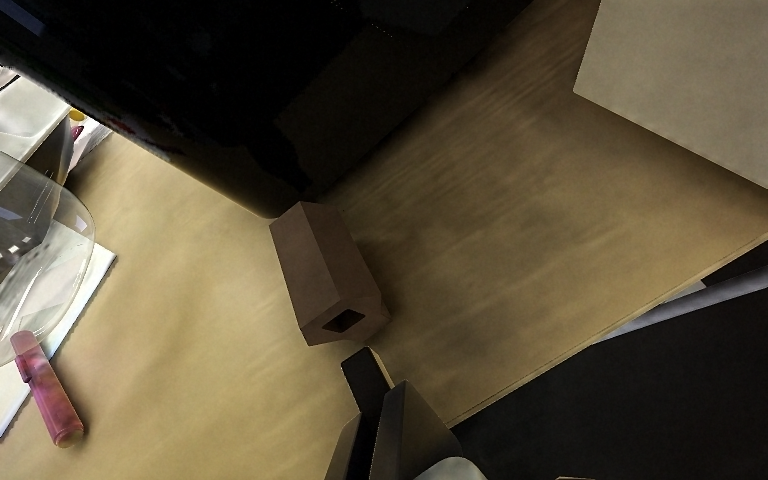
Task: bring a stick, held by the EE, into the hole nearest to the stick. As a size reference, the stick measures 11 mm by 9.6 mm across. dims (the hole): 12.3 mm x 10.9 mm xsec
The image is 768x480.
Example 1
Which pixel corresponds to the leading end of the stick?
(358, 357)

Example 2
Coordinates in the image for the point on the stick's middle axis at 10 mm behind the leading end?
(374, 389)

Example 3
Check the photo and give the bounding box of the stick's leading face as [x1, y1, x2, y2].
[338, 343, 377, 370]

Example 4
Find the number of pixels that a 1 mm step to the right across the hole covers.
3.2

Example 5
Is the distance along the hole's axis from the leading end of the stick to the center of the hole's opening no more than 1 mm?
No

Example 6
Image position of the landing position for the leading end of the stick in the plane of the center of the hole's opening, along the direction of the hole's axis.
(344, 321)

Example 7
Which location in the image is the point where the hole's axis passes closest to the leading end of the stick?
(358, 357)

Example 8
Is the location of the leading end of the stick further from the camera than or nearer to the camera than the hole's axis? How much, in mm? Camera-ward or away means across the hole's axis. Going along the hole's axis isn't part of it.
0 mm

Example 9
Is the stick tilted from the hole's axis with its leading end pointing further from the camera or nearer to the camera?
Further

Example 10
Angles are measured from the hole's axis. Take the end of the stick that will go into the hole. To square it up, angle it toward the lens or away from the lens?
Toward the lens

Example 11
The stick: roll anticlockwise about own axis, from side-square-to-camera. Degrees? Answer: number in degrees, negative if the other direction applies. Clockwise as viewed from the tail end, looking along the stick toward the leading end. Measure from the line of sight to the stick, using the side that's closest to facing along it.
11

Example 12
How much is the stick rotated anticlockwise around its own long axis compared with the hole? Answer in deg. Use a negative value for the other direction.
-13
